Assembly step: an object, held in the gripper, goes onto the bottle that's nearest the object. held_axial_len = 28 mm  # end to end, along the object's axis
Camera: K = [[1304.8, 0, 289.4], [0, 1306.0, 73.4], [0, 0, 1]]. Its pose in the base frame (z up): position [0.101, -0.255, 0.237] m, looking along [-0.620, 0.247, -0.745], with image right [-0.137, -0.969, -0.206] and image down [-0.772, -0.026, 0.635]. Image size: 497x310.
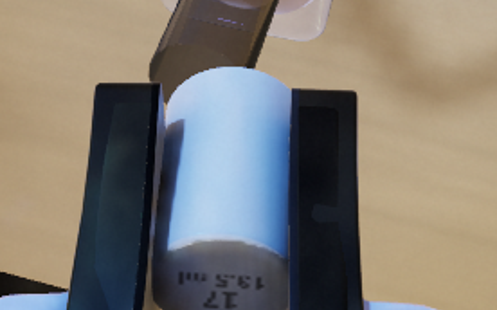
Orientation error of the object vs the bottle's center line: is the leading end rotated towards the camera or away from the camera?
Away
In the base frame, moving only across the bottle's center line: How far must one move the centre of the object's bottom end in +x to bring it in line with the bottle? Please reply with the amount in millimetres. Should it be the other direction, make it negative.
-1.1
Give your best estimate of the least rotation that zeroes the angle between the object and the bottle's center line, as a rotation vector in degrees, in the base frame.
[-11, 1, 0]
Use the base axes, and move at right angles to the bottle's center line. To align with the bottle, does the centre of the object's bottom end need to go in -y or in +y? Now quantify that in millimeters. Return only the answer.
+y, 7.5 mm
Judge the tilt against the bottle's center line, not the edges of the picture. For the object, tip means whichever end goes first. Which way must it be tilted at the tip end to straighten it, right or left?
right
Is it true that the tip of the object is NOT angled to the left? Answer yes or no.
no
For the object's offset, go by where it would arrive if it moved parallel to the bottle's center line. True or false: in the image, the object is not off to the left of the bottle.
True
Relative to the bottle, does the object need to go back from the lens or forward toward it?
Back from the lens, 4.3 mm.
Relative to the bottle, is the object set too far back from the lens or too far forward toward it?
Too far forward toward the lens, 4.3 mm.
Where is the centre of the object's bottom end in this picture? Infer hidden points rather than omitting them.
x=234, y=118
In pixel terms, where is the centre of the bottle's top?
x=196, y=82
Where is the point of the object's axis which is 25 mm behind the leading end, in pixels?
x=222, y=270
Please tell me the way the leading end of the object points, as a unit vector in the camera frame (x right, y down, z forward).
[0.02, -0.65, 0.76]
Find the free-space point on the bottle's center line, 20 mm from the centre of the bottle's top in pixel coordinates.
x=153, y=188
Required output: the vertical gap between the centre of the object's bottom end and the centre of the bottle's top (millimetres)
8.1 mm
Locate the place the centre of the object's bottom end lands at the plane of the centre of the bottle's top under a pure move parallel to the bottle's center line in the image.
x=249, y=77
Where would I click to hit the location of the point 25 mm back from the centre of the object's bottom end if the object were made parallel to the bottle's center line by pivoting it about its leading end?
x=181, y=267
